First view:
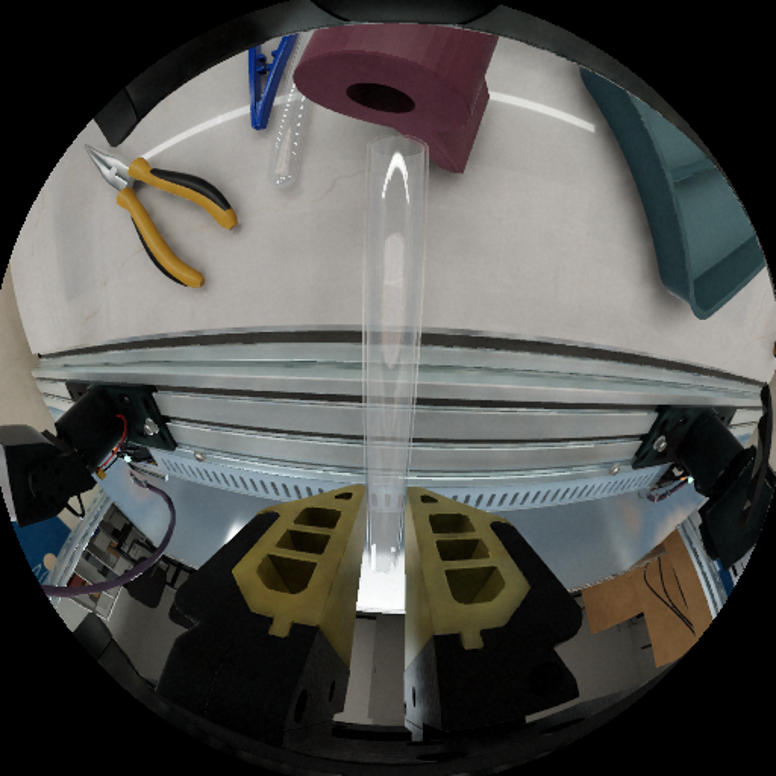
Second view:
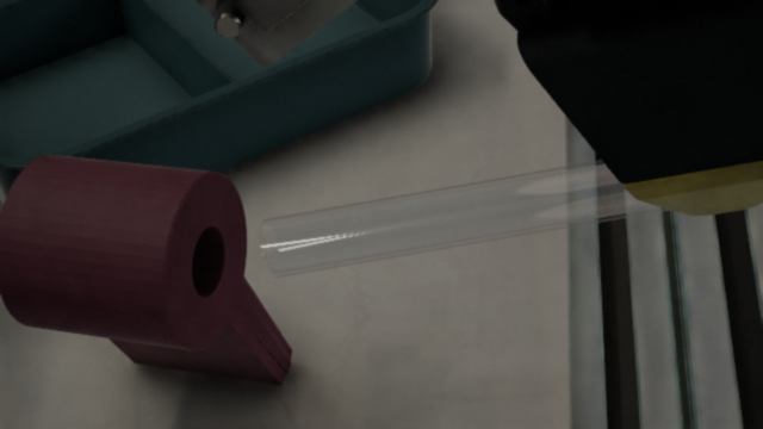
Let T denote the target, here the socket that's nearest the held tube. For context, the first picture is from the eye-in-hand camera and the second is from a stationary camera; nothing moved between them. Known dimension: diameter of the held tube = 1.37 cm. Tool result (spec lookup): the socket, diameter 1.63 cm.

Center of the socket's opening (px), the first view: [380, 98]
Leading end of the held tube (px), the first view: [397, 146]
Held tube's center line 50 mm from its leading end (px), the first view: [390, 353]
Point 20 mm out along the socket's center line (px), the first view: [355, 169]
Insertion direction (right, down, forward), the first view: [0.28, -0.80, -0.53]
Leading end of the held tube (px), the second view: [269, 248]
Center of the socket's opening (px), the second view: [208, 261]
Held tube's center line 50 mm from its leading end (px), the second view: [480, 212]
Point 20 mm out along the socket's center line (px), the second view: [288, 271]
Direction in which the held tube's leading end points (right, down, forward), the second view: [-0.96, 0.17, 0.23]
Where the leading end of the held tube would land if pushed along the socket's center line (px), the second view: [222, 243]
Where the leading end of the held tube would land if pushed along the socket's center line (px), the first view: [412, 106]

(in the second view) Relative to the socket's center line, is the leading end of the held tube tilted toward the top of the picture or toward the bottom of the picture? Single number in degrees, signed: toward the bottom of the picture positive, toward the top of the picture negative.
16

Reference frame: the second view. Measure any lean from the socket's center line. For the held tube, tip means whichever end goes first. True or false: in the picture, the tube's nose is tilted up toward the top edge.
False

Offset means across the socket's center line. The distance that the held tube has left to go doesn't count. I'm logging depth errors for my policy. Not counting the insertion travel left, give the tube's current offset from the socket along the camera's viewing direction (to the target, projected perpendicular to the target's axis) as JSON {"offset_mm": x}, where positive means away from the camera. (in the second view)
{"offset_mm": 6}

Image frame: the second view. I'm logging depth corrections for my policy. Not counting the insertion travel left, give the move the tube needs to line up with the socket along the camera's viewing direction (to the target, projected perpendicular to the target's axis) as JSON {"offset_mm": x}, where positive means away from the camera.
{"offset_mm": -6}

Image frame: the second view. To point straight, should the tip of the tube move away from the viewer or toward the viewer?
away
